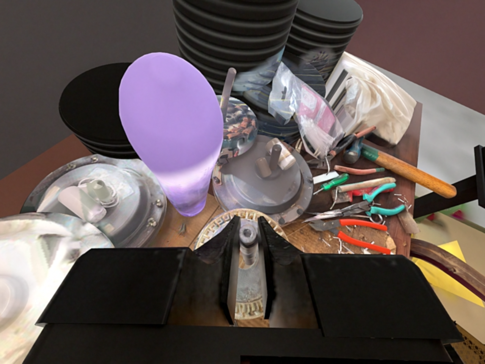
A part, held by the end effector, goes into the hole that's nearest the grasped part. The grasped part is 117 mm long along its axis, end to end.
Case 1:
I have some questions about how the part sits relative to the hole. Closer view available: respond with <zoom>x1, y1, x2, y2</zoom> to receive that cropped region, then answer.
<zoom>200, 220, 300, 320</zoom>
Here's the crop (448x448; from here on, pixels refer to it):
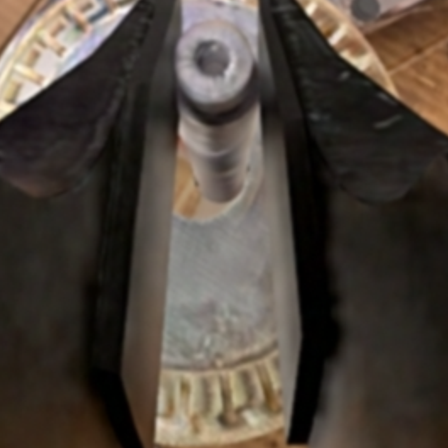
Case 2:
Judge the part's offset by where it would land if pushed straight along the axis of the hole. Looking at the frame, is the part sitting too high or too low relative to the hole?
Too low
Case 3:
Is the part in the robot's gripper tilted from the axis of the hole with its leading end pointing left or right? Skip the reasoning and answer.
Right
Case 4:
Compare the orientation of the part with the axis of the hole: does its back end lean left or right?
Left
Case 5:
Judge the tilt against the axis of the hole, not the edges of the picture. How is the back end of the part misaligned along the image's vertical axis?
Tilted up
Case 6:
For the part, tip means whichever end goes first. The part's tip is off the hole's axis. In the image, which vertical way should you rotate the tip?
Up
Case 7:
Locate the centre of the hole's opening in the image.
(199, 165)
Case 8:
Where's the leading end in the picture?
(220, 175)
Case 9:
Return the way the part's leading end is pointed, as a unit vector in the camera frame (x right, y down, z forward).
[0.04, 0.51, 0.86]
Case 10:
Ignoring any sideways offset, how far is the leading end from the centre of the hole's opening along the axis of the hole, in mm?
Can't tell exactly from nearly end-on: probably 0 to 22 mm. A side view would settle it.
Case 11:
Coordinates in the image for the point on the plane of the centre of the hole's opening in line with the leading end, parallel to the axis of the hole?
(217, 177)
